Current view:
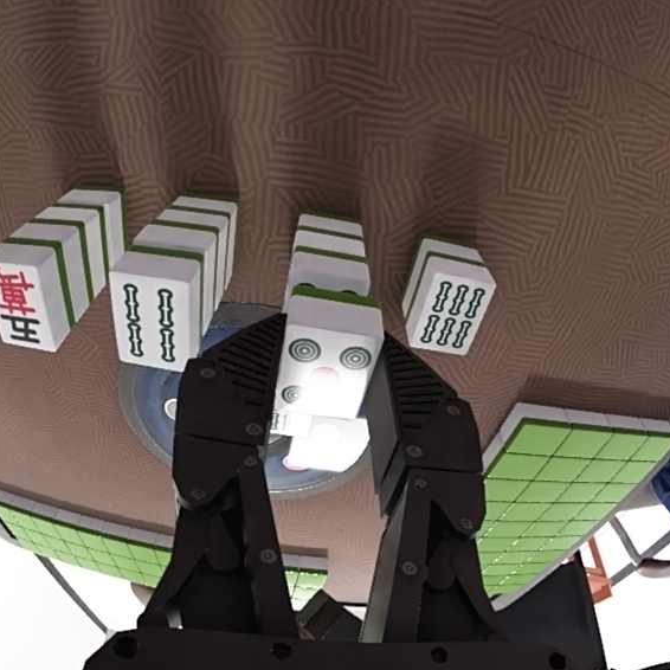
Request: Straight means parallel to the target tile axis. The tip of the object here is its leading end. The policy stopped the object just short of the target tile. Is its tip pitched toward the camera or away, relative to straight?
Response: Its tip is pitched toward the camera.
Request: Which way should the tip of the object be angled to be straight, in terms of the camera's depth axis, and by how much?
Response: Away from the camera, 3°
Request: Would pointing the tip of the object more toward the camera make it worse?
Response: Yes
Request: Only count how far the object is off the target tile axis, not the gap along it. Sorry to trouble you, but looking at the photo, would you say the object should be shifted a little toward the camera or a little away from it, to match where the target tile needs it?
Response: away
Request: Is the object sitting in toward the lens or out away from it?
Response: in
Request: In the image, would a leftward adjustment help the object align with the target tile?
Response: Yes
